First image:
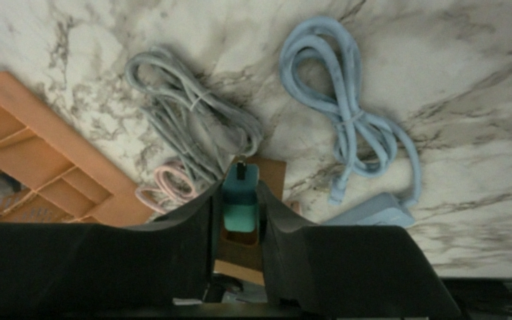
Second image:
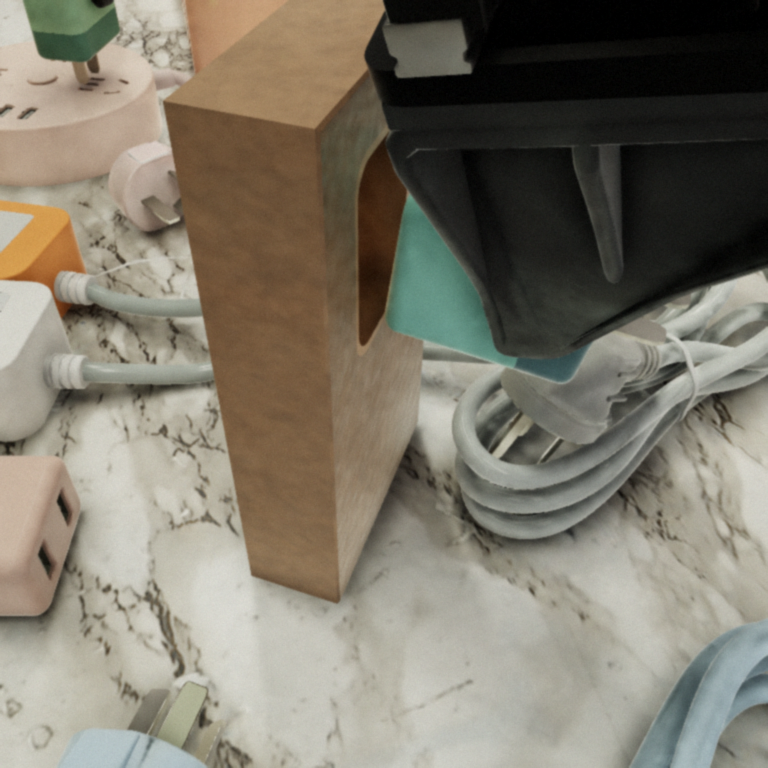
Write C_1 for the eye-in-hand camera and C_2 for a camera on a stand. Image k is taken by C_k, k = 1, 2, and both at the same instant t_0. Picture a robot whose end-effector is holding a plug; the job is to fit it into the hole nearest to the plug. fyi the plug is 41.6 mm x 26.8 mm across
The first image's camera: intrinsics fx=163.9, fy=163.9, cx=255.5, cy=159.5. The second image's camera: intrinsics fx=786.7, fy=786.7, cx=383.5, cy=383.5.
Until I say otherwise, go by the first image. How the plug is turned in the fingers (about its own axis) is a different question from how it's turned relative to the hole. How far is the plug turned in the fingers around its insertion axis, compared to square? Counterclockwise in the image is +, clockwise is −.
-5°

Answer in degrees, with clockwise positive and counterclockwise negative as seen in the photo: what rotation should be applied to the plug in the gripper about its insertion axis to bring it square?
-5°

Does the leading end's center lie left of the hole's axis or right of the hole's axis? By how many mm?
2.2 mm left

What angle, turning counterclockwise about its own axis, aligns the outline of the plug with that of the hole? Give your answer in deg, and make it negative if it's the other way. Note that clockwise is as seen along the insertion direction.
-9

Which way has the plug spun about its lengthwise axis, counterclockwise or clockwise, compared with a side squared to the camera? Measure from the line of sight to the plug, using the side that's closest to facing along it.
clockwise

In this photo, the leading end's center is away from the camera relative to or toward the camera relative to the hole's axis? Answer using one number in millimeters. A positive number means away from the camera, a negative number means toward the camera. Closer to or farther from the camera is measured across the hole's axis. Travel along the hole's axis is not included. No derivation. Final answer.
1.7

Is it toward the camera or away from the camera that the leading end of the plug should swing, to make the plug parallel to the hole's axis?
away

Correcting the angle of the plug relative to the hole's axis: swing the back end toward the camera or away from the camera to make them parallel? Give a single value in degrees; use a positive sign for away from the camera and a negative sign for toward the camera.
-9
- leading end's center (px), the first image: [242, 214]
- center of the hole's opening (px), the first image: [244, 218]
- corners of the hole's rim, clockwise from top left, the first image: [236, 196], [265, 203], [255, 247], [219, 237]
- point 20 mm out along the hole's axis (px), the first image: [244, 205]
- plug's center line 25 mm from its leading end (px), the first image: [242, 194]
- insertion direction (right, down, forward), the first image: [-0.05, 0.79, 0.61]
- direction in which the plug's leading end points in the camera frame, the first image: [-0.03, 0.88, 0.48]
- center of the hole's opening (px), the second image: [383, 234]
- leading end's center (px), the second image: [406, 236]
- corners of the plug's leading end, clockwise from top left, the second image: [435, 129], [409, 259], [379, 332], [401, 204]
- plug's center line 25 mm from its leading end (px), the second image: [513, 269]
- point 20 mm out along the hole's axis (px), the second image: [471, 252]
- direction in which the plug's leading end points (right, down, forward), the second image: [-0.95, -0.31, 0.08]
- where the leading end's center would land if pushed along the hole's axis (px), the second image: [387, 232]
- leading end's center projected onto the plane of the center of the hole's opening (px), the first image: [242, 217]

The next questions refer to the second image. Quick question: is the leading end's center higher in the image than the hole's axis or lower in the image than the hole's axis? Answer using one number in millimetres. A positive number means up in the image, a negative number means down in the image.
0.6

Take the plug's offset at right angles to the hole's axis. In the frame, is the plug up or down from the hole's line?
It's up from the line in the frame.
